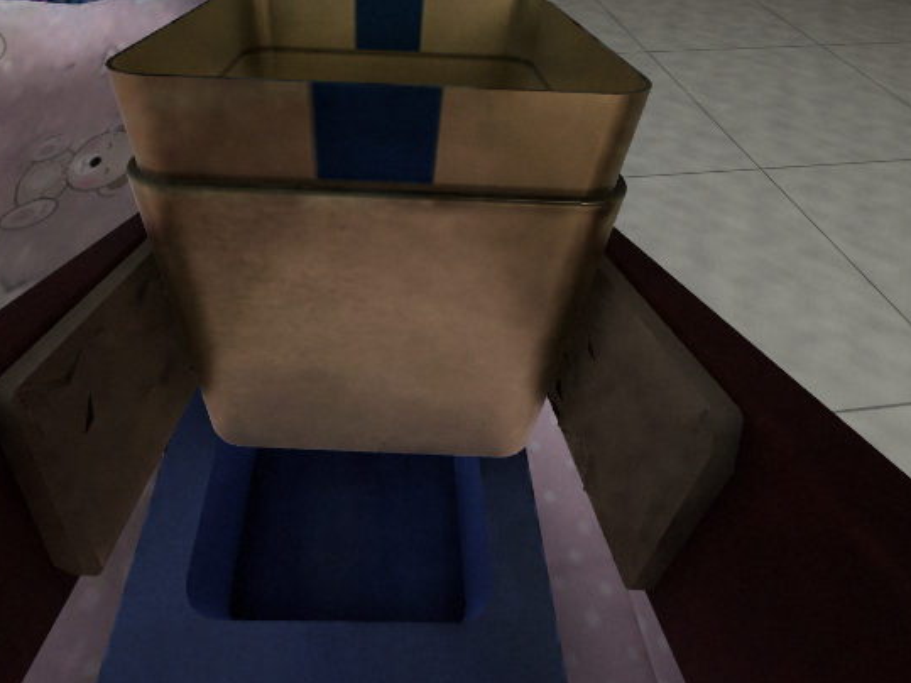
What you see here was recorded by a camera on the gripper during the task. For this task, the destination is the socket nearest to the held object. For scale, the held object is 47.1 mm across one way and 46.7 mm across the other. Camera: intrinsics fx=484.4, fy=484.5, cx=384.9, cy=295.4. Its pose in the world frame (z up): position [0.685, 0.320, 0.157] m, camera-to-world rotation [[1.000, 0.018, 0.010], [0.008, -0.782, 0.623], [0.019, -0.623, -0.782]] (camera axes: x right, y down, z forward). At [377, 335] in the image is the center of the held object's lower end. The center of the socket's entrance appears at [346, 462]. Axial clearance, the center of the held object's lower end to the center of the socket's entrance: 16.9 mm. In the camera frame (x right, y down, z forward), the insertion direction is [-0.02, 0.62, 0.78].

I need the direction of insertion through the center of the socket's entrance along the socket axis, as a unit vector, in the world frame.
[0.00, 0.00, -1.00]
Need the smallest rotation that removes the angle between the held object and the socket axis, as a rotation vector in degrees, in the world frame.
[11, -1, 0]
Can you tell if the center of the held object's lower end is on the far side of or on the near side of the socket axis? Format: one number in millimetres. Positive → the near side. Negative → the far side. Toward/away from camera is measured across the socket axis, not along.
-16.2
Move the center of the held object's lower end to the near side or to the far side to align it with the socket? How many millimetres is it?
16.2 mm to the near side
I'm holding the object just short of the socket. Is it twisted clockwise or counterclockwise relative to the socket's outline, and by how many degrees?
Clockwise, 2 degrees.
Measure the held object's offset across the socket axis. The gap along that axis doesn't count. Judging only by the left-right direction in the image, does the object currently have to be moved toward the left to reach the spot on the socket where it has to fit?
Yes
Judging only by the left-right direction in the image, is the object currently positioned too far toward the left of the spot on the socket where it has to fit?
No
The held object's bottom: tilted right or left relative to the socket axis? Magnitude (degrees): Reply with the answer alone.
1 degree left
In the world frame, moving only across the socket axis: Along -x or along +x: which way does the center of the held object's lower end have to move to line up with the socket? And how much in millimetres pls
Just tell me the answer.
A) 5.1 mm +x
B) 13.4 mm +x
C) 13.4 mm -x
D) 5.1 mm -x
D
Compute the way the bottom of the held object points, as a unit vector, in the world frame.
[-0.01, -0.19, -0.98]
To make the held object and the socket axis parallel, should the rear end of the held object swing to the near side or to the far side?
near side
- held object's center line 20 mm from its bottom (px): [379, 241]
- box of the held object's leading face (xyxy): [202, 253, 537, 460]
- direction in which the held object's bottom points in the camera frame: [-0.03, 0.76, 0.65]
